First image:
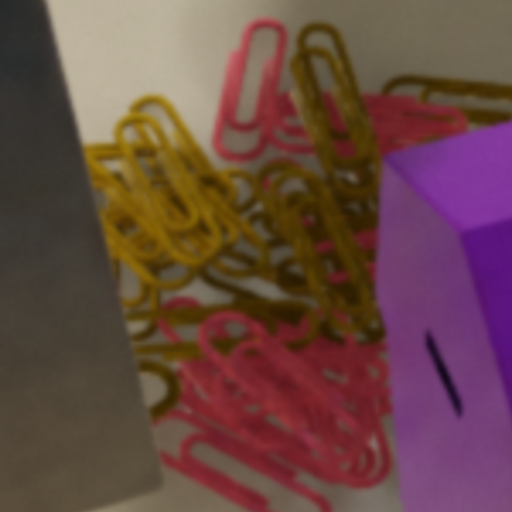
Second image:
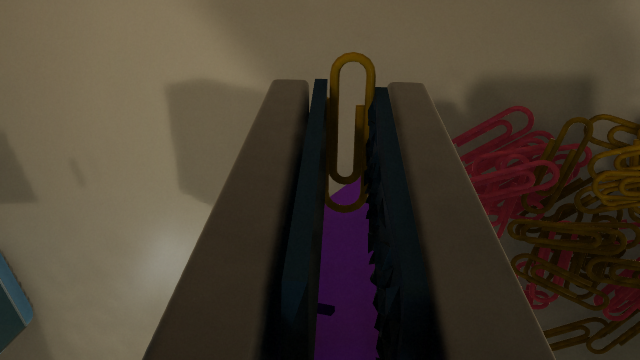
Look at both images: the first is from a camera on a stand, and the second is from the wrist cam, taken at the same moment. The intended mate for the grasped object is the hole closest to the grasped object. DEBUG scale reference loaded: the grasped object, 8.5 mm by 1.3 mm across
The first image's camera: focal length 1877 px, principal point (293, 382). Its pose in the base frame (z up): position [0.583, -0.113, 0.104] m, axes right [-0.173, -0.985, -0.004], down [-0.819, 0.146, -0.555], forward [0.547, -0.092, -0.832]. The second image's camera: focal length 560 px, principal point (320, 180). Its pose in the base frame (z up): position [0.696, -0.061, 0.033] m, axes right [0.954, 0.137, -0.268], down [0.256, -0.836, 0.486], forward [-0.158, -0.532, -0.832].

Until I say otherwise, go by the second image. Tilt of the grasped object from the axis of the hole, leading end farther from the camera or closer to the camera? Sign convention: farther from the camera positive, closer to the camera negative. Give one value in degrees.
+1

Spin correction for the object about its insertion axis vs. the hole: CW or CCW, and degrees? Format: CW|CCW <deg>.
CW 11

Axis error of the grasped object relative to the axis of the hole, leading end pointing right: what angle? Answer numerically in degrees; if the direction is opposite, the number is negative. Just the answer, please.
-1

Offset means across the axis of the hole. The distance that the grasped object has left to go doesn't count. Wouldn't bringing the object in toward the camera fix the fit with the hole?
No

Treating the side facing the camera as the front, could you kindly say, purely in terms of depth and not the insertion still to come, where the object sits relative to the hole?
In front of it
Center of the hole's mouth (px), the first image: (443, 373)
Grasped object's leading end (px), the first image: (180, 380)
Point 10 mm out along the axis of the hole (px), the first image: (348, 400)
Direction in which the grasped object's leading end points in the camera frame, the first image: [0.95, -0.24, 0.18]
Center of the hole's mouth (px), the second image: (310, 306)
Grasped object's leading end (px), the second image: (343, 212)
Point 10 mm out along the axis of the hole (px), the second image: (310, 268)
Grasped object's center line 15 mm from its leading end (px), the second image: (346, 137)
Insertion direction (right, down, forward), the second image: [0.00, 0.86, 0.50]
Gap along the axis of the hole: 25.0 mm
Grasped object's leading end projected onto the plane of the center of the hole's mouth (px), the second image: (341, 316)
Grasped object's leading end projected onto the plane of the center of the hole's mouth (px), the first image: (420, 315)
